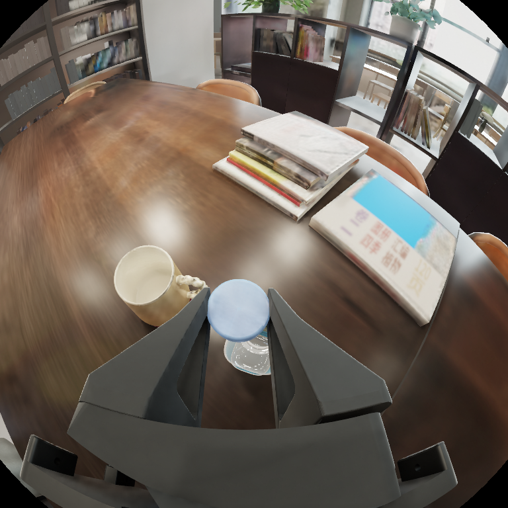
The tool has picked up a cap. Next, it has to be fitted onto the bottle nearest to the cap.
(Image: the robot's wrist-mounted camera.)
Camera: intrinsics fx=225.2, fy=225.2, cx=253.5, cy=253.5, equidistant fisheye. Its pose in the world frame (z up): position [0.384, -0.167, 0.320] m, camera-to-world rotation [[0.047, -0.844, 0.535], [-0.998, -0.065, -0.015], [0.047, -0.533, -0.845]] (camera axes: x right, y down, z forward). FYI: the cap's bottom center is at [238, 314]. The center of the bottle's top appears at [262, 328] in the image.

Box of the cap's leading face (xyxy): [210, 286, 267, 342]
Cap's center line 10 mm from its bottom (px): [238, 310]
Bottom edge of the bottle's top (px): [262, 347]
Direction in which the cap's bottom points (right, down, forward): [-0.05, 0.41, 0.91]
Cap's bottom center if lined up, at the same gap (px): [268, 313]
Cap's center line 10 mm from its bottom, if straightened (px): [238, 308]
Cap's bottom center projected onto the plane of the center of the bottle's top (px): [239, 329]
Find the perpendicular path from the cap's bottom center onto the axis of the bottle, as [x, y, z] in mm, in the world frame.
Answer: [1.5, -15.6, 0.0]
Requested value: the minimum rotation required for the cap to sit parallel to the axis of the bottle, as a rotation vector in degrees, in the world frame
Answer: [-1, 8, 0]
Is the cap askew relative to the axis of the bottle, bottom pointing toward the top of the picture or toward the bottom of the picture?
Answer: Up
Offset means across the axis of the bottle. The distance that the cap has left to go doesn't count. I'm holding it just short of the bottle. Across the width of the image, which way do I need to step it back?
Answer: To the right.
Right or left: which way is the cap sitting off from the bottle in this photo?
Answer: left
